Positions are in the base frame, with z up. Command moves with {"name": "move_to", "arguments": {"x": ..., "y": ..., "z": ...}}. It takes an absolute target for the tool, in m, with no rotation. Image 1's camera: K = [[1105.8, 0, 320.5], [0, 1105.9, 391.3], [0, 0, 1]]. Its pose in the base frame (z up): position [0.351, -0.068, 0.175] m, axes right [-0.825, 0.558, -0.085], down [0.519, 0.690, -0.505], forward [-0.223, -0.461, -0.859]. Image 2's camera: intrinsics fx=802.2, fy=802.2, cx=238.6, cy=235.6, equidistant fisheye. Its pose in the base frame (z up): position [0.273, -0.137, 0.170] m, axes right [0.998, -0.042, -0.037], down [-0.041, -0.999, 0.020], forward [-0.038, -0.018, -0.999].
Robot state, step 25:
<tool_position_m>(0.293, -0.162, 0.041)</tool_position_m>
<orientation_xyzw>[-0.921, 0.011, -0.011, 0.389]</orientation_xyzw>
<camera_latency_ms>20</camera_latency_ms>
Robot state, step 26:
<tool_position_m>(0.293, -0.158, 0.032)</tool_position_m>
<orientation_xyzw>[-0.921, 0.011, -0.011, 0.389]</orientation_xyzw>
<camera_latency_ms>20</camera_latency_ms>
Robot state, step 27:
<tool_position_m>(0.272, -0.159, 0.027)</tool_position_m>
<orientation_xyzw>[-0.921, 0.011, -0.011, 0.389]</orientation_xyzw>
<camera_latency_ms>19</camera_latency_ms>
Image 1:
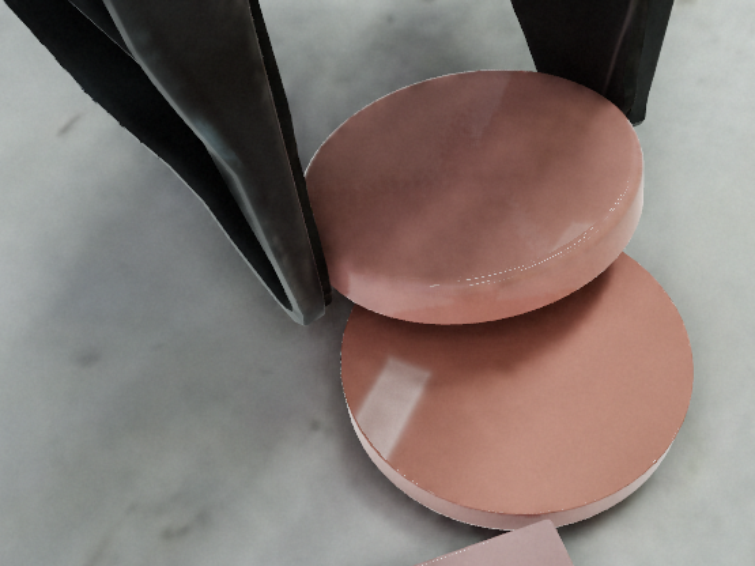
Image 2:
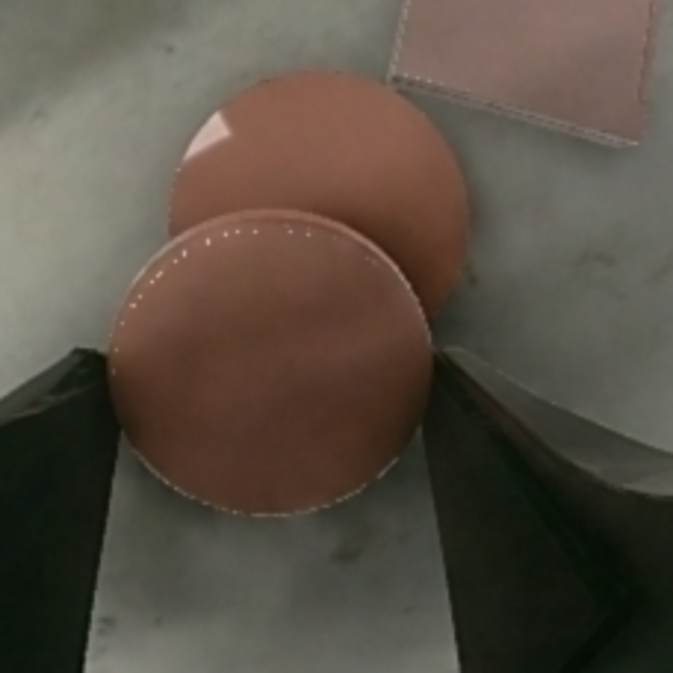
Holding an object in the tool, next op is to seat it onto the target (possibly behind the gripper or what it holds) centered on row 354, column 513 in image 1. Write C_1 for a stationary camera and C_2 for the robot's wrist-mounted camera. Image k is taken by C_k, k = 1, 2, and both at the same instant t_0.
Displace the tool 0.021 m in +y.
{"name": "move_to", "arguments": {"x": 0.272, "y": -0.138, "z": 0.027}}

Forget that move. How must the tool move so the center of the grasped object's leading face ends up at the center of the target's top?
{"name": "move_to", "arguments": {"x": 0.282, "y": -0.134, "z": 0.021}}
